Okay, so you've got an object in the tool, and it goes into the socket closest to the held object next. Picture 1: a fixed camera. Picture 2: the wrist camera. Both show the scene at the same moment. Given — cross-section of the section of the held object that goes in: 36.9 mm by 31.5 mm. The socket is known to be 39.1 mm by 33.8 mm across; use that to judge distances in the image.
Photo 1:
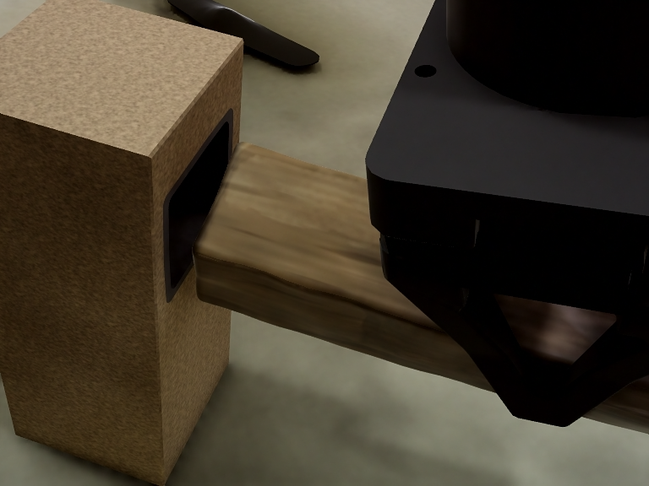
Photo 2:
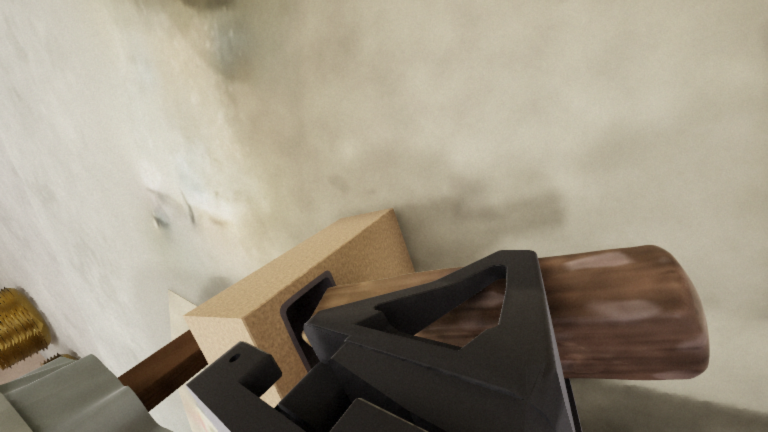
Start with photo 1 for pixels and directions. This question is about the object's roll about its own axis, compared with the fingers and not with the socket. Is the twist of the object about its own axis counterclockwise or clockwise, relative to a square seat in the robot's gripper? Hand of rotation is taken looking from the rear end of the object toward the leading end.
counterclockwise

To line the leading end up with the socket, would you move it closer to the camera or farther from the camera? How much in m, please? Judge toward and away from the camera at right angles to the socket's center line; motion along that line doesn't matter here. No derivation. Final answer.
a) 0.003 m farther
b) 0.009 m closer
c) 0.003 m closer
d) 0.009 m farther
a

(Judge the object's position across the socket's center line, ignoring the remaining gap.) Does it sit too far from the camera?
No.

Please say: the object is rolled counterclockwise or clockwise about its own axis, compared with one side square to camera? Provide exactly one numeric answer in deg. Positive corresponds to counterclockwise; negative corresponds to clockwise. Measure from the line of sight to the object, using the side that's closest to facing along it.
-28

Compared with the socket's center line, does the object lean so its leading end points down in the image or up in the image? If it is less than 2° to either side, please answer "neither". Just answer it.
neither

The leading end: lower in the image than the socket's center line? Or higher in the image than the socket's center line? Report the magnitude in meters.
lower, 0.003 m

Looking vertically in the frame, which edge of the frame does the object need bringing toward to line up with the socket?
The top edge

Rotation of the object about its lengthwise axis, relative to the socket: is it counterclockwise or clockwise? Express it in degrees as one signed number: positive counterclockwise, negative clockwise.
+18

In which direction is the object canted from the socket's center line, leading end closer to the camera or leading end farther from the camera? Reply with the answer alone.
closer
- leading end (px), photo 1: (215, 220)
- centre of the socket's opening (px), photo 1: (200, 204)
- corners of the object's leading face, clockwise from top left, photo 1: (237, 136), (237, 196), (193, 302), (188, 250)
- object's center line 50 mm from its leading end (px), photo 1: (394, 276)
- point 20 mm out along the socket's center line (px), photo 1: (269, 224)
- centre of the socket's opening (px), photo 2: (321, 323)
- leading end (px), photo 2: (332, 330)
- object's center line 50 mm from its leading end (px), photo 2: (416, 325)
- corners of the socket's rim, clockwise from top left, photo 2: (283, 310), (327, 274), (352, 333), (314, 376)
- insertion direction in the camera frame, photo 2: [-0.81, 0.15, 0.57]
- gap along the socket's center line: 0.006 m
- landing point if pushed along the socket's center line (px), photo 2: (324, 330)
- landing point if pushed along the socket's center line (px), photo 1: (193, 214)
